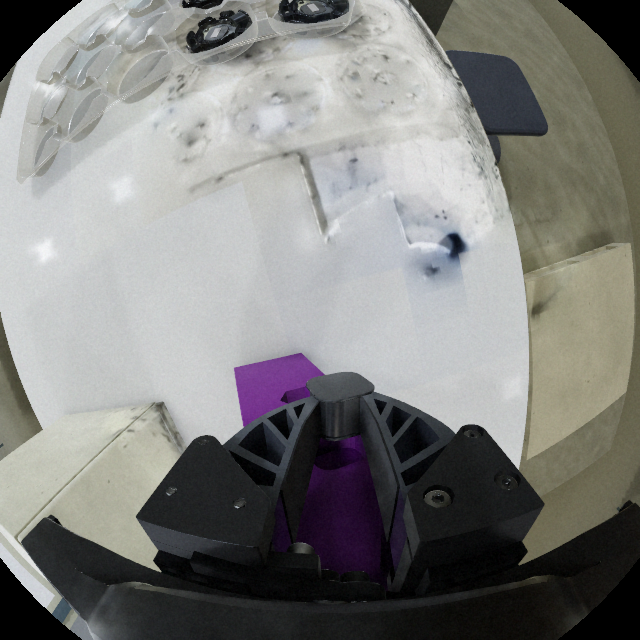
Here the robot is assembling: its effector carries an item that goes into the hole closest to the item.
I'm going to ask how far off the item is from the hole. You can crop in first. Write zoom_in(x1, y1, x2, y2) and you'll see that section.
zoom_in(280, 360, 410, 490)
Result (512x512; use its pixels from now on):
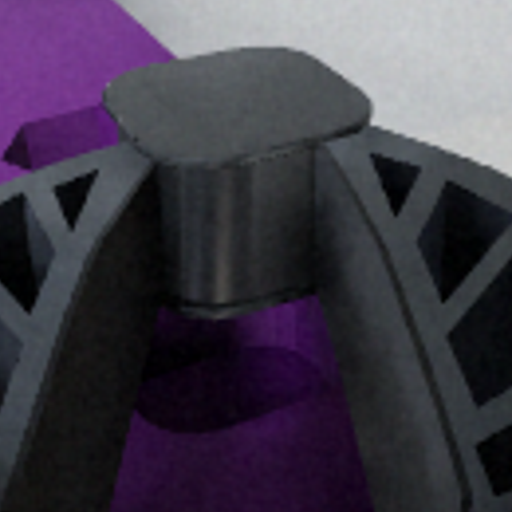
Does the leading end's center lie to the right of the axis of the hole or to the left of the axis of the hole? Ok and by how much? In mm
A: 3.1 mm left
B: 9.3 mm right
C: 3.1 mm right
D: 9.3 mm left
C
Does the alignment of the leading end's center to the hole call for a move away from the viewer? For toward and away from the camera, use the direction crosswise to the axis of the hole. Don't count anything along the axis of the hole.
No
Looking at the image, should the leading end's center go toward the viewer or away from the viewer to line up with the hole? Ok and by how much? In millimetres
2.5 mm toward
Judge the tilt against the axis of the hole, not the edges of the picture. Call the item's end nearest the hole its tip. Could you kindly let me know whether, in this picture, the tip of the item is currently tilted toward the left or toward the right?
The tip is tilted toward the left.
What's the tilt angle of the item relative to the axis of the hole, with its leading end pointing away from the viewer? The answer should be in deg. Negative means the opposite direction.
-1
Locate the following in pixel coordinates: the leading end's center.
(239, 253)
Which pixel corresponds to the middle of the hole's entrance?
(225, 347)
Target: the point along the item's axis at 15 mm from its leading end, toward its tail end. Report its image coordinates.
(236, 143)
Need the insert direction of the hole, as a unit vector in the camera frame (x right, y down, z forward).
[0.13, 0.97, 0.20]
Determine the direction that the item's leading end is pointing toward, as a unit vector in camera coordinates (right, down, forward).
[0.06, 0.98, 0.19]
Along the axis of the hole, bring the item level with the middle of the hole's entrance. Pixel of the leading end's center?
(249, 332)
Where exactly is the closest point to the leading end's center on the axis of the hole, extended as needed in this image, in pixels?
(214, 268)
